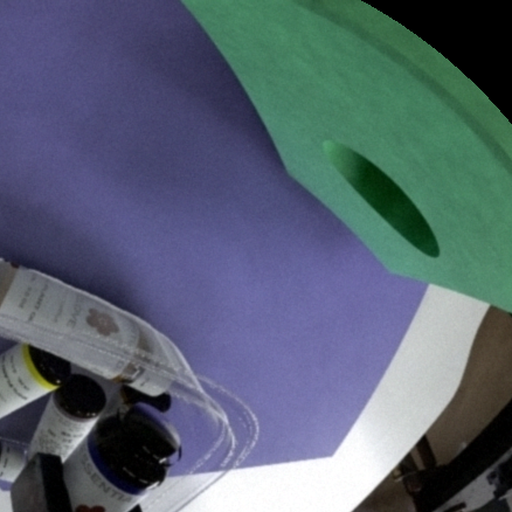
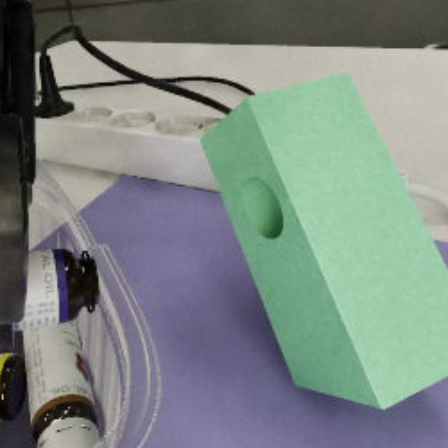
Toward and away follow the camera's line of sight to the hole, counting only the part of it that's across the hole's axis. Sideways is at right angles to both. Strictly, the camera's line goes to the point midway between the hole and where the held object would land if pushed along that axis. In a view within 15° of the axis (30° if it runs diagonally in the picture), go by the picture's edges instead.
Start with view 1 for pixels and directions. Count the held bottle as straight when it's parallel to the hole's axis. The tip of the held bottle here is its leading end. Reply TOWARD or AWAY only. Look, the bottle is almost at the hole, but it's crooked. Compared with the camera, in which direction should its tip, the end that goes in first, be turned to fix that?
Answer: TOWARD

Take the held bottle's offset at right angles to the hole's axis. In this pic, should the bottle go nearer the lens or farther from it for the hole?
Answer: Nearer

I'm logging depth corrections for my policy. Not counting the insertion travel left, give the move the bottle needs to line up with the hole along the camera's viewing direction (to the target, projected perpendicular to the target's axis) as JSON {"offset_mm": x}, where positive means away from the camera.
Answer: {"offset_mm": -5.8}

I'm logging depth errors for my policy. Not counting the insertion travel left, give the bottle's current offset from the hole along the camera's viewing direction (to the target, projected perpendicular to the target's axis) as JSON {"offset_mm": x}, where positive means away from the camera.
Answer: {"offset_mm": 5.8}
